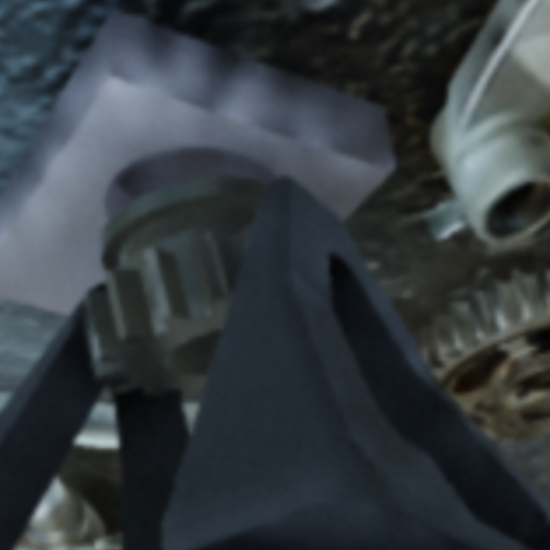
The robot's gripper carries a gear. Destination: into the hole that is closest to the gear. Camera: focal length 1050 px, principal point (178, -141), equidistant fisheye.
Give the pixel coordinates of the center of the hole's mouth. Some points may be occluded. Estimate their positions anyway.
(195, 206)

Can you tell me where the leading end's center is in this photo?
(191, 228)

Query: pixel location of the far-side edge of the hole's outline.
(196, 258)

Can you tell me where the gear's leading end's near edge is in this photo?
(193, 179)

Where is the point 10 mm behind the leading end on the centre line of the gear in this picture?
(206, 282)

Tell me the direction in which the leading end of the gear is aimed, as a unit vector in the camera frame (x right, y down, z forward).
[-0.22, -0.64, 0.73]

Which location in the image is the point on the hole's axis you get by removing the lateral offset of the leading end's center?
(196, 252)

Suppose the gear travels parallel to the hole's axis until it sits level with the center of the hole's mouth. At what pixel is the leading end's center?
(190, 181)

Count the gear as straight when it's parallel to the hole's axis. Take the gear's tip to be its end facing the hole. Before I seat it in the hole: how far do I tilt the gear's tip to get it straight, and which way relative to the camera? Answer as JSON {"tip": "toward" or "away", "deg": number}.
{"tip": "away", "deg": 9}

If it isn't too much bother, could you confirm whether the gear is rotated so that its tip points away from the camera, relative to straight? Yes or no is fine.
No

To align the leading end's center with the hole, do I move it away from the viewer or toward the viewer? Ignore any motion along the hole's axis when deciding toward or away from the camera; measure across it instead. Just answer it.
away

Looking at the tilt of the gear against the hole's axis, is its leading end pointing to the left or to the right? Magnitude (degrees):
12 degrees left

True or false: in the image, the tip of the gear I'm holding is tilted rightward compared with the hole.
False

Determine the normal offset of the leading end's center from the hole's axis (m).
0.0068
